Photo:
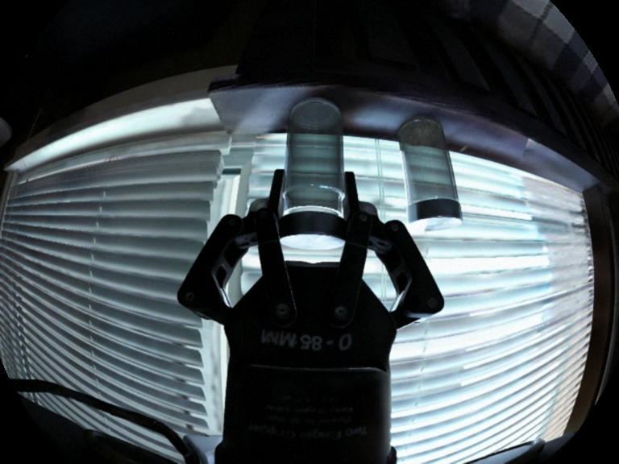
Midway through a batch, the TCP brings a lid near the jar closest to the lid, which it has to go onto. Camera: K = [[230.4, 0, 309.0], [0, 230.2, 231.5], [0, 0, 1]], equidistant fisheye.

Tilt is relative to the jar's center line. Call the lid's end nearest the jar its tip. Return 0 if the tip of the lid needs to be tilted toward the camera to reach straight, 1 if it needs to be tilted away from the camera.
0

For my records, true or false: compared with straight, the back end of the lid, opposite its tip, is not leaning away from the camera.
True
